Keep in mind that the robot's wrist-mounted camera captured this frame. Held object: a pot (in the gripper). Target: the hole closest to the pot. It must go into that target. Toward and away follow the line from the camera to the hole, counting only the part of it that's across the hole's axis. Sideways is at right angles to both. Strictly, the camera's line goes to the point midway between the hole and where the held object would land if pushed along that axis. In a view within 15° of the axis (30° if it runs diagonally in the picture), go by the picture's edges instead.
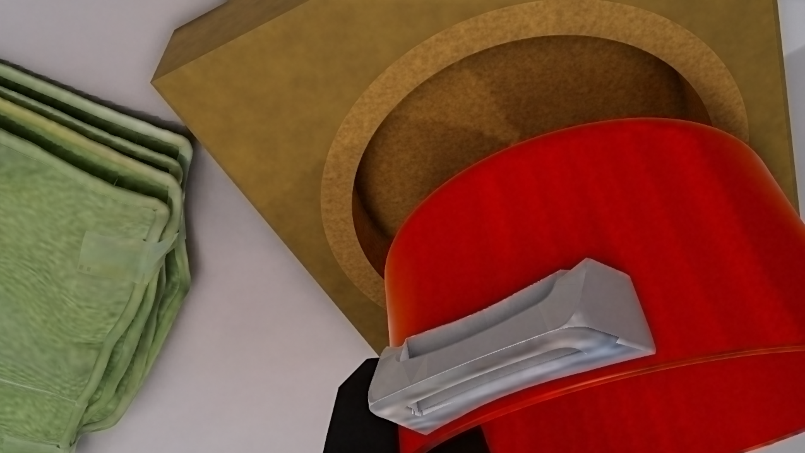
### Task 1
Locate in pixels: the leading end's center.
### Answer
(563, 228)
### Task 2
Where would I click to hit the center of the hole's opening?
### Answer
(531, 204)
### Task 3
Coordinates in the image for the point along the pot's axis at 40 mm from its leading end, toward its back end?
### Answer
(621, 406)
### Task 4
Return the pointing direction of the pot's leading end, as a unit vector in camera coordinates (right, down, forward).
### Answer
[-0.15, -0.84, 0.52]
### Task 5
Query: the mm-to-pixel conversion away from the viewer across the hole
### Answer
3.2
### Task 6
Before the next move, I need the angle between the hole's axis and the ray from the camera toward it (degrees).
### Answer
41°
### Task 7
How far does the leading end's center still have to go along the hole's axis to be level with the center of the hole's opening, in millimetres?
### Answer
12.1 mm
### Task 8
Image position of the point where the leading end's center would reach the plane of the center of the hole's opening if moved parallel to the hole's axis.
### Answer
(550, 194)
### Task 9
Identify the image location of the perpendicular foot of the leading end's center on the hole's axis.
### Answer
(542, 238)
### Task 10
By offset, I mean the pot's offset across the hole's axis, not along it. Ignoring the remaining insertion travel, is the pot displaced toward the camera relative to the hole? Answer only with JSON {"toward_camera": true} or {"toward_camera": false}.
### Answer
{"toward_camera": true}
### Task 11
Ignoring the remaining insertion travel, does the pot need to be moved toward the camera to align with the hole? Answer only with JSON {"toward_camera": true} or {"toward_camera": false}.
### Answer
{"toward_camera": false}
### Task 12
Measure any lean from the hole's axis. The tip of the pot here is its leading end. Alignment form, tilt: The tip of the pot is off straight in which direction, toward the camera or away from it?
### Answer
The tip is off straight by 18° toward the camera.
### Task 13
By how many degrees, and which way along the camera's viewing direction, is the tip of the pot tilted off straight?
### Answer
18° toward the camera
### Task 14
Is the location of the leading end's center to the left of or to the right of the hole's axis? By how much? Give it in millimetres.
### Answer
Right, 4.8 mm
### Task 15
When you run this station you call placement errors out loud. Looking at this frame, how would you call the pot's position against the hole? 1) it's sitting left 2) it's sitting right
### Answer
2
